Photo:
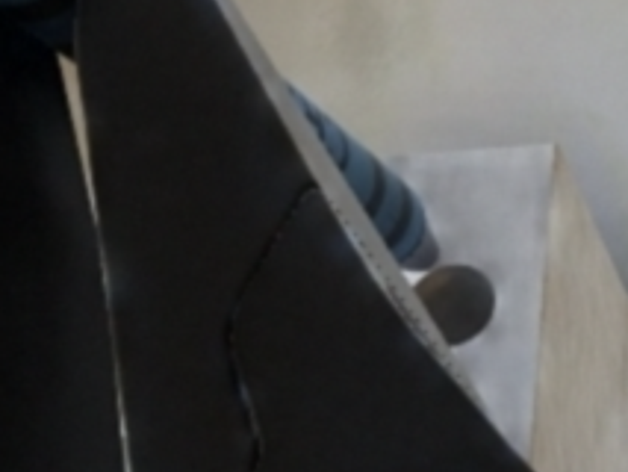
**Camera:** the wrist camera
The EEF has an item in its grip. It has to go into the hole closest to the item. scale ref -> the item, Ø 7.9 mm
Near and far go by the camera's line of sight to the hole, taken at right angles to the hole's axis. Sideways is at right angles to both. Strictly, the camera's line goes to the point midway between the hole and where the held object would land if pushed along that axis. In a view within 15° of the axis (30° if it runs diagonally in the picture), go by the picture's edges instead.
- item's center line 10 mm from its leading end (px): (387, 227)
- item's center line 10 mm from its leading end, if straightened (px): (387, 194)
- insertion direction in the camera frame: [0.35, 0.59, 0.73]
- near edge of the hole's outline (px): (469, 340)
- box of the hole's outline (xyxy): [404, 264, 495, 347]
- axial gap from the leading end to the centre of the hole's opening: 9.6 mm
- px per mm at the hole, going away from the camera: 9.0

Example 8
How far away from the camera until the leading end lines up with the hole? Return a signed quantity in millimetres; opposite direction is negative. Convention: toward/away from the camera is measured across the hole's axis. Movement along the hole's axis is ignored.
0.3

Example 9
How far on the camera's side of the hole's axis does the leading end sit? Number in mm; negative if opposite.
0.3

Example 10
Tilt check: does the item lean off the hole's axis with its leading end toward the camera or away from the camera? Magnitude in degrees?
away, 15.7°

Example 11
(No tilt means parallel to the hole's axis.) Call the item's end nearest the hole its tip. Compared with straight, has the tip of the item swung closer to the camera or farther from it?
farther
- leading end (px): (421, 254)
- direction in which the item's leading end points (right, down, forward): [0.36, 0.32, 0.88]

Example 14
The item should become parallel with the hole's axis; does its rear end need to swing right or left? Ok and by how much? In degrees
right, 7.9°

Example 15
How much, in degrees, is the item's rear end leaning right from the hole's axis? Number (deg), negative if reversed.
-7.9
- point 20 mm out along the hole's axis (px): (382, 191)
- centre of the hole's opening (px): (449, 305)
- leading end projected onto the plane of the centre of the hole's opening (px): (452, 307)
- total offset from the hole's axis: 0.4 mm
